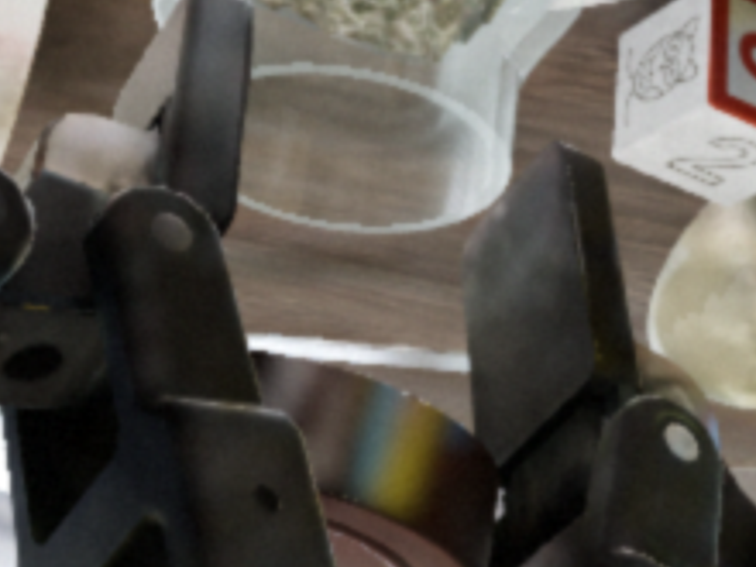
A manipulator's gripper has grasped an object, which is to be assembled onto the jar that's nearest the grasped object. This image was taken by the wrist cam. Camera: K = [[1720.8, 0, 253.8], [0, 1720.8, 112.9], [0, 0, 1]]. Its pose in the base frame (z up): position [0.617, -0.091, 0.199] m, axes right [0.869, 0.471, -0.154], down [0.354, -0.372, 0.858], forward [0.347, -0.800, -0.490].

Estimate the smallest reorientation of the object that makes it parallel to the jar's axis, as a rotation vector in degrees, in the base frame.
[0, 5, 0]

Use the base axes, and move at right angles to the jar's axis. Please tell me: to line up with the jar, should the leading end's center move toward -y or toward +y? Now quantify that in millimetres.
+y, 2.5 mm

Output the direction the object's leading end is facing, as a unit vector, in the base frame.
[0.09, 0.00, -1.00]

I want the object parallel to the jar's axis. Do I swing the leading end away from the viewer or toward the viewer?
Toward

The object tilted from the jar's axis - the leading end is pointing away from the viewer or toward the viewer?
Away

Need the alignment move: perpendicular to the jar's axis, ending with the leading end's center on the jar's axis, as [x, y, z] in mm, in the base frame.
[-0.7, 2.5, 0.0]

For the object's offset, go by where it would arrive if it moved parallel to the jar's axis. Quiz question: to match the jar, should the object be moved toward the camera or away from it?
Toward it

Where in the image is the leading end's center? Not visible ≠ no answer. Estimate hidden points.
(291, 441)

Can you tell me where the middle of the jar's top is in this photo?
(338, 155)

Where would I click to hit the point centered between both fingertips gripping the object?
(357, 116)

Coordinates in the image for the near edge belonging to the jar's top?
(352, 66)

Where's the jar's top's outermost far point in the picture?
(327, 229)

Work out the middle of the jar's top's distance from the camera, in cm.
19.4 cm

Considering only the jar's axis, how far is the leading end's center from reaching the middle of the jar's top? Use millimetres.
33.1 mm

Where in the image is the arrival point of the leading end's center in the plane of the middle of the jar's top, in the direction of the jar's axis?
(333, 165)
